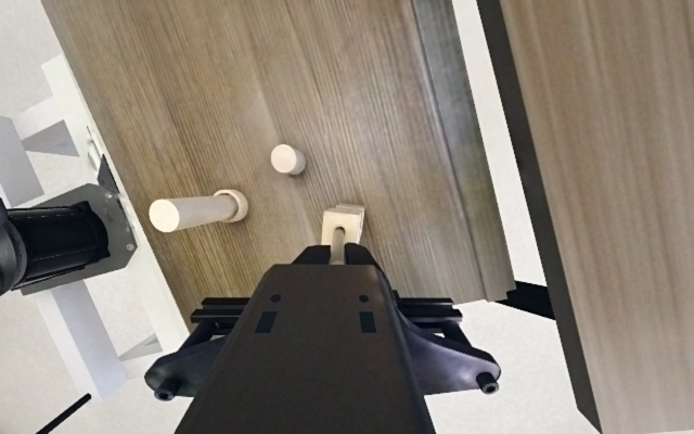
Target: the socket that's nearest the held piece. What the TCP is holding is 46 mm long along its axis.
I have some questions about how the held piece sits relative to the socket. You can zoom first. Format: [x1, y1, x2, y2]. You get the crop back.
[280, 180, 390, 290]
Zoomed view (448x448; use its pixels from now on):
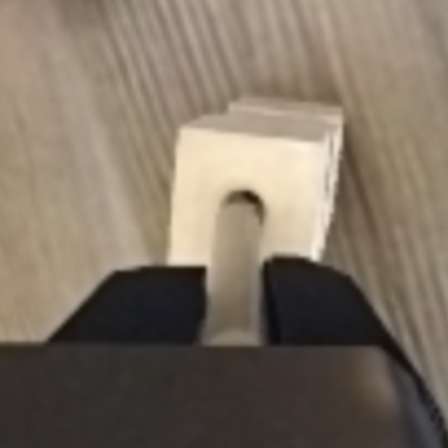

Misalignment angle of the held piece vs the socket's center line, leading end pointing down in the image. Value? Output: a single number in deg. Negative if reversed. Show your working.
Leading end at (235, 224)
30 mm back along its center line: (234, 300)
If it were straight, that would be at (203, 272)
The difference has a component of 28.5 px down in the image
At about 6.5 px/mm, that's 28.5 / 6.5 = 4.4 mm
Its tail end leans asin(4.4 / 30) = 8° that way, so its leading end points up in the image
So: -8
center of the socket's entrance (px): (242, 212)
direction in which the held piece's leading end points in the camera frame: [-0.03, -0.29, 0.96]
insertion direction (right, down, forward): [0.12, -0.15, 0.98]
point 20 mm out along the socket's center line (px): (225, 238)

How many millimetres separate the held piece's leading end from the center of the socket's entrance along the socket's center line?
Hard to tell from this far: roughly 6 to 23 mm. A closer look would settle it.
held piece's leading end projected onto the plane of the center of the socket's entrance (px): (245, 210)
